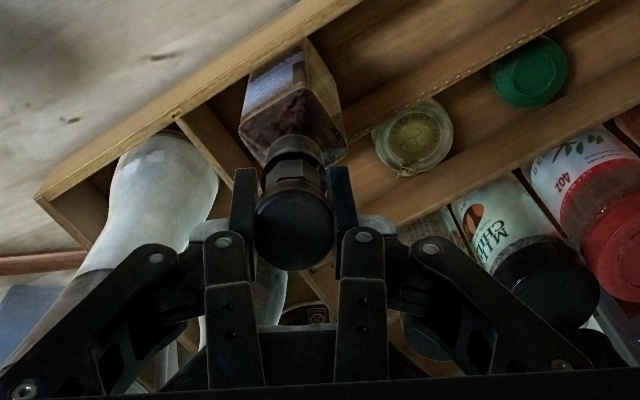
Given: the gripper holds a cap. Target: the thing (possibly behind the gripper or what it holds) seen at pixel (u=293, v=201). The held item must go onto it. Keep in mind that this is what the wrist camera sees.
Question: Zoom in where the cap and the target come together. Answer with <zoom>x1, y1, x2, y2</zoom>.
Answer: <zoom>200, 130, 380, 310</zoom>
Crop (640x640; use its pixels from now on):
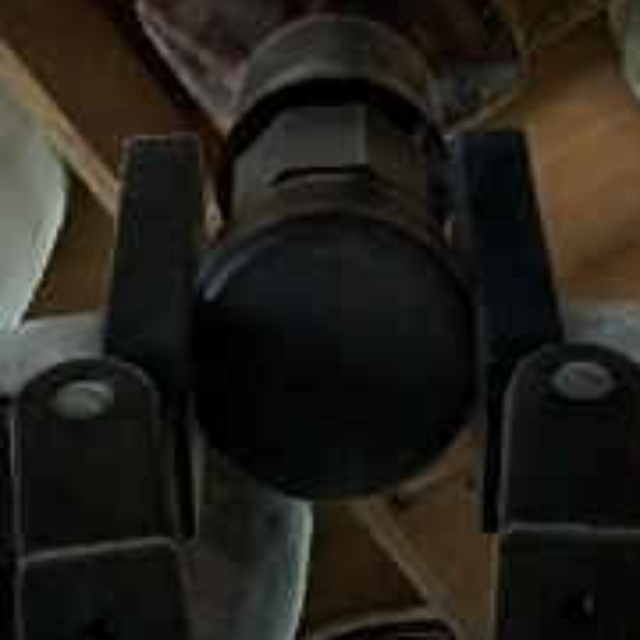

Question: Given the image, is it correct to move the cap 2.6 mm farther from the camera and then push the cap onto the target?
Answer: Not yet. Swing the cap's tail end 16° farther from the camera, pivoting on its leading end. Then make that move, and guide it straight on.
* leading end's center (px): (330, 307)
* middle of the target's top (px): (333, 254)
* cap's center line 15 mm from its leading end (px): (332, 352)
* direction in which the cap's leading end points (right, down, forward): [-0.06, -0.25, 0.97]
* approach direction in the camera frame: [-0.04, -0.50, 0.87]
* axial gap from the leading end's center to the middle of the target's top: 14.8 mm
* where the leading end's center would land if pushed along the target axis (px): (330, 232)
